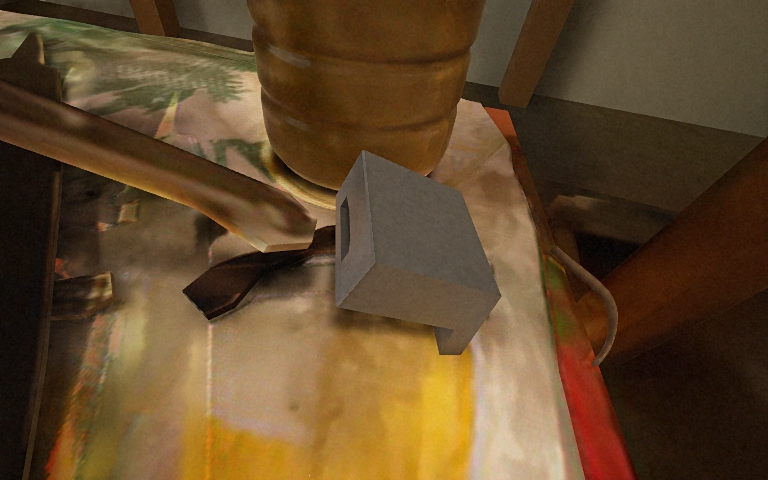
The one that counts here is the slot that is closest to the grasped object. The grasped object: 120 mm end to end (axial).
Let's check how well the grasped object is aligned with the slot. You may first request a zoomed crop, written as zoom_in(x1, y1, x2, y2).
zoom_in(0, 10, 450, 460)
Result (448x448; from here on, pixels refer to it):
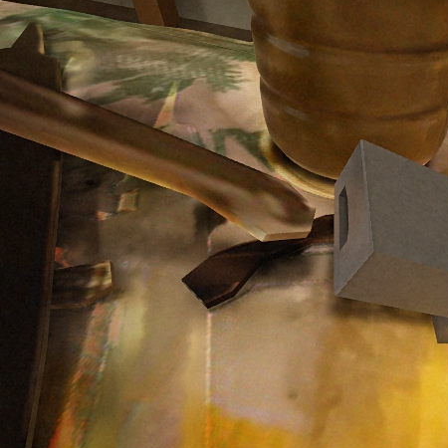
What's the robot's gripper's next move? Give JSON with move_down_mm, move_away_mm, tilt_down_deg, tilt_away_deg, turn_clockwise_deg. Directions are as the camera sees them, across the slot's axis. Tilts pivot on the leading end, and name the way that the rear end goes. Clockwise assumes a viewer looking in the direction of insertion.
{"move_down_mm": -3.7, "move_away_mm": 3.2, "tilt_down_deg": 3, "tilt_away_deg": 5, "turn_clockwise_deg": 0}
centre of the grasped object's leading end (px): [313, 221]
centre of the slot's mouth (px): [343, 214]
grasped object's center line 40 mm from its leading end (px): [96, 145]
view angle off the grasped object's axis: 71.6°
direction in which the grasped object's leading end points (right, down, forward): [0.81, 0.31, 0.50]
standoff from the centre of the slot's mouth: 7 mm
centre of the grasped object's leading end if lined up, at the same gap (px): [315, 206]
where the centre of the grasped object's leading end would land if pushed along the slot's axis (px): [343, 230]
